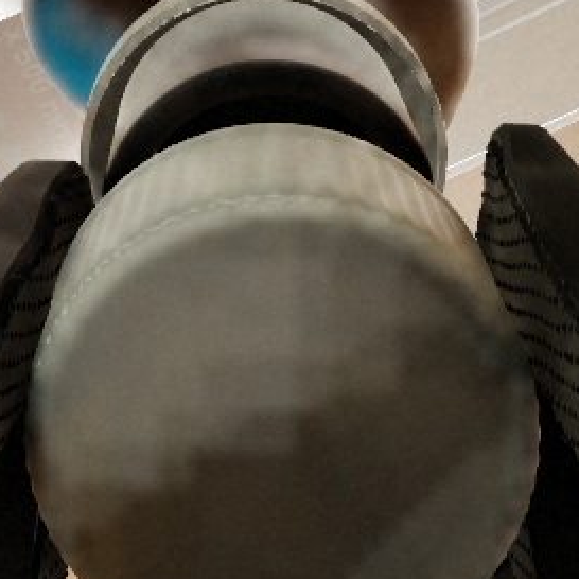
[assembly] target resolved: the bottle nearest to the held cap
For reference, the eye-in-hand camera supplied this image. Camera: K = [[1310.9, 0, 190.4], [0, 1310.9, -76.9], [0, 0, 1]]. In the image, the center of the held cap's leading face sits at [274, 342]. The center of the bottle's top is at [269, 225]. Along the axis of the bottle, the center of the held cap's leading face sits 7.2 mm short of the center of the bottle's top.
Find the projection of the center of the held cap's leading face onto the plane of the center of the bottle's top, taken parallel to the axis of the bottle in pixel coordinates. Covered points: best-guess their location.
[269, 291]
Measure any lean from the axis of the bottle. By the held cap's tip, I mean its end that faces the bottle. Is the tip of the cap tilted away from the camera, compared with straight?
Yes
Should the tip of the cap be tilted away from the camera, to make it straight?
No
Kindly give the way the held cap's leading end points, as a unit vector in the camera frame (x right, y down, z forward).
[0.03, -0.12, 0.99]
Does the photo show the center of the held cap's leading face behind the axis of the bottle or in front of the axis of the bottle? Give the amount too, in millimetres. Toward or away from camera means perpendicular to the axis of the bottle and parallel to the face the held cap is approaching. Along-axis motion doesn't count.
Behind, 5.2 mm
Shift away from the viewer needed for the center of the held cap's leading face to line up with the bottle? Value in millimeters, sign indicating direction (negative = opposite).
-5.2
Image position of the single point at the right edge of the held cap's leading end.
[500, 325]
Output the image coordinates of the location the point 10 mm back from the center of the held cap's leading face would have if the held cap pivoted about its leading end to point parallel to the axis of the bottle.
[281, 426]
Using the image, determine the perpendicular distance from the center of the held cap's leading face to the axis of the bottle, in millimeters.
5.2 mm
